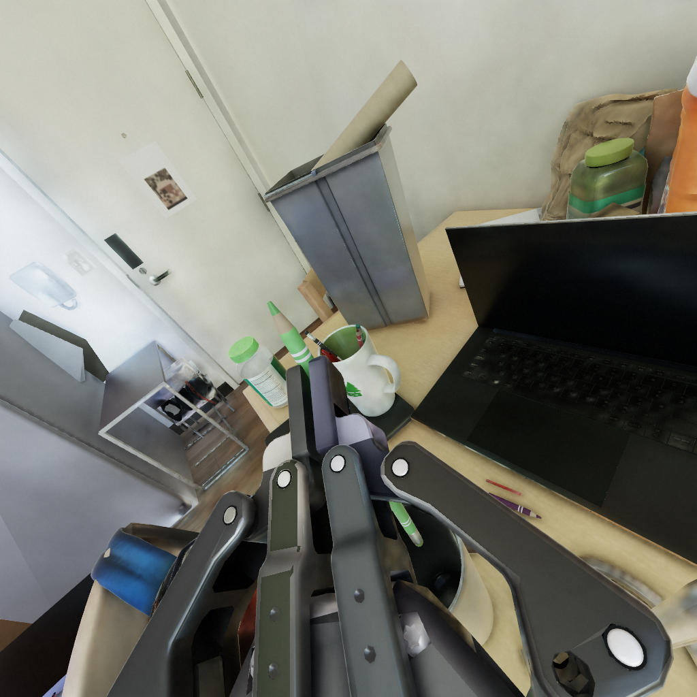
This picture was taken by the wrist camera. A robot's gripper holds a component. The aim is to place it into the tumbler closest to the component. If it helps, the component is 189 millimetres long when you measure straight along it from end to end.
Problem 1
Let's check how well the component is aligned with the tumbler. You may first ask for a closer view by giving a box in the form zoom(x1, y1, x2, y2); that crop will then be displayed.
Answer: zoom(300, 437, 560, 697)
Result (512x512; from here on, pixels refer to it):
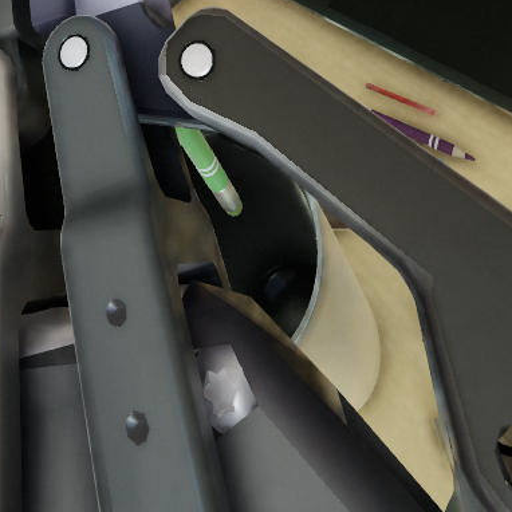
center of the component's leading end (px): (234, 207)
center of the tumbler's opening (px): (203, 229)
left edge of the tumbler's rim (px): (103, 243)
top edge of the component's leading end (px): (232, 197)
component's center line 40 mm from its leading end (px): (197, 148)
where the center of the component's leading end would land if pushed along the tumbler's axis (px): (239, 212)
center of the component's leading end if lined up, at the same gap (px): (197, 224)

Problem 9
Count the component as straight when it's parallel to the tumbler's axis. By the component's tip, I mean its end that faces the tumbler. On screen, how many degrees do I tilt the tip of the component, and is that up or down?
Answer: 7°, up

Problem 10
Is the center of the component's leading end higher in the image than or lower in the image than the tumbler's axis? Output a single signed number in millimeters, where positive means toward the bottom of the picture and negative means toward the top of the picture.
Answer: -3.5
